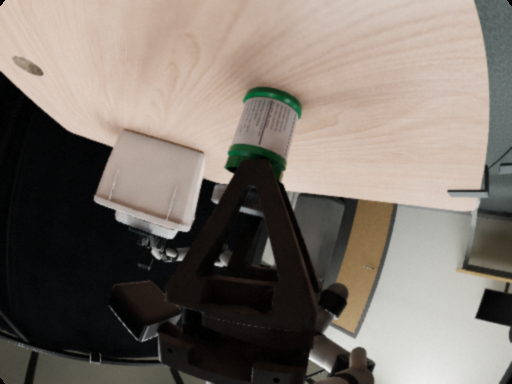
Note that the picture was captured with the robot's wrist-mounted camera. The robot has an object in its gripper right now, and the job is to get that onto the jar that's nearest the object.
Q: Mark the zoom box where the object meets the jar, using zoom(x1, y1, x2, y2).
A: zoom(160, 130, 280, 250)
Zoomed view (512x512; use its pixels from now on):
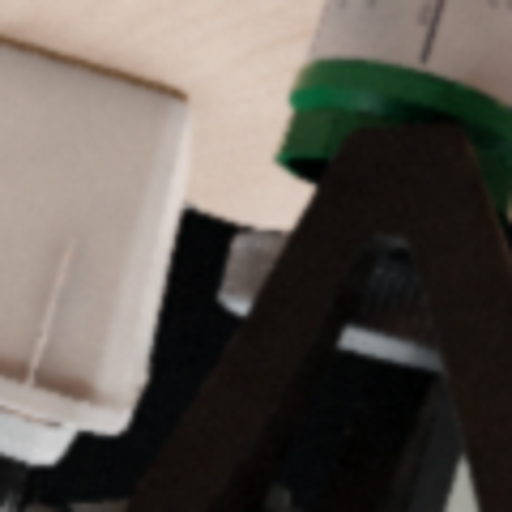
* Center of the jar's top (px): x=394, y=195
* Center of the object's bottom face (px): x=374, y=279
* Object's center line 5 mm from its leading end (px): x=365, y=313
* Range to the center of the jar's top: 13.0 cm
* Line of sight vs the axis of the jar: 80.8°
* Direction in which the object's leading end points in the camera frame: [0.26, -0.95, 0.17]
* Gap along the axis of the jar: 12 mm
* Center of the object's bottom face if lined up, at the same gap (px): x=371, y=276
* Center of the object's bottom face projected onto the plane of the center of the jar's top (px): x=397, y=199

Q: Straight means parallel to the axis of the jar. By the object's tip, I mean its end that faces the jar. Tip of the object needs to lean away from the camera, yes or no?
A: No

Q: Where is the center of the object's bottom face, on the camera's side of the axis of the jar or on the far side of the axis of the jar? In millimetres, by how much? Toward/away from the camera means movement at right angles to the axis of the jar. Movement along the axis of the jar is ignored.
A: Unclear from this view: somewhere between 4 mm to the camera's side and 12 mm to the far side. I'd look again from closer, or from another side.
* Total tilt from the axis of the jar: 4.3°
